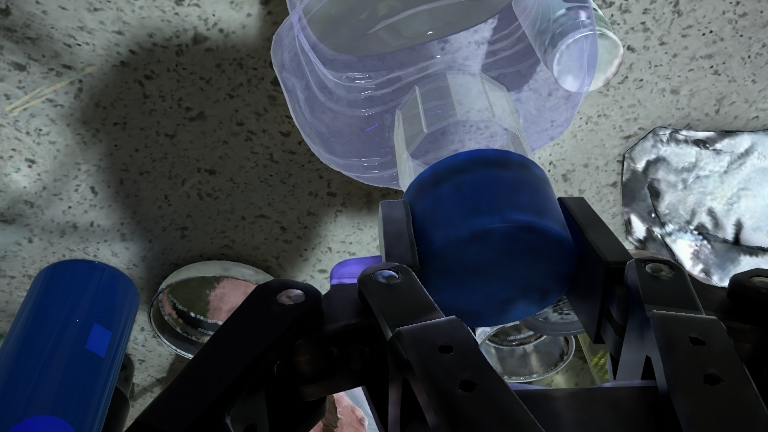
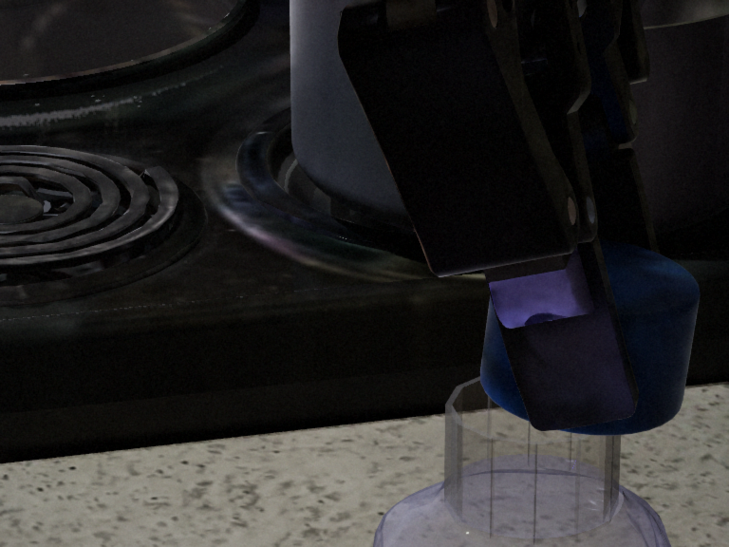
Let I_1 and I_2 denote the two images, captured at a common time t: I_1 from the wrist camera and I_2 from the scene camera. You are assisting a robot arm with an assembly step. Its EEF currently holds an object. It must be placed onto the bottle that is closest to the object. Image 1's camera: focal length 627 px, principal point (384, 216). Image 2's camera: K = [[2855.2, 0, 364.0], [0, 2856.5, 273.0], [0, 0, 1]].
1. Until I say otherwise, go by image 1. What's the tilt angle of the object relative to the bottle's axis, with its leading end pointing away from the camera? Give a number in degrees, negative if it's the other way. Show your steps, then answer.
If it were straight, the object would be seen about 42° from end-on
It's seen about 48° from end-on
Its rear end leans 48 - 42 = 6° farther from the camera, so its leading end points closer to the camera
=> -6

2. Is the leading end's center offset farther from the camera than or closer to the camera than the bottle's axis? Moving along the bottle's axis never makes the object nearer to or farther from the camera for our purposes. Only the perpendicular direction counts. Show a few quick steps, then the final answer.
Image 1: leading end at (474, 204), bottle at (466, 171)
Image 2: leading end at (580, 393), bottle at (533, 405)
Let g be the gap along the axis, d the offset away from image 1's camera, and s the offset to the right in image 1
s ≈ 0.0 mm
In image 1 it looks 9.1 mm out along the axis: 0.62 g + 0.78 d = 9.1
In image 2 it looks 2.9 mm out along the axis: 0.9 g + 0.05 d + 0.43 s = 2.9
Solving: g = 2.7 mm, d = 9.5 mm
=> farther

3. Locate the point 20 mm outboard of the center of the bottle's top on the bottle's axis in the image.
(478, 221)

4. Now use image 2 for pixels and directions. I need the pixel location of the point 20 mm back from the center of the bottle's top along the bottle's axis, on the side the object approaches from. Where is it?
(535, 316)

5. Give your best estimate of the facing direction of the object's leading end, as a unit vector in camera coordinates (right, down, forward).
[-0.10, 0.92, 0.39]

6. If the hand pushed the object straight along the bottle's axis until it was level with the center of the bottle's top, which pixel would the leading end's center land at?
(579, 404)

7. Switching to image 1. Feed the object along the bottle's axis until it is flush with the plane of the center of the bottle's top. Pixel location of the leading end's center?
(472, 198)
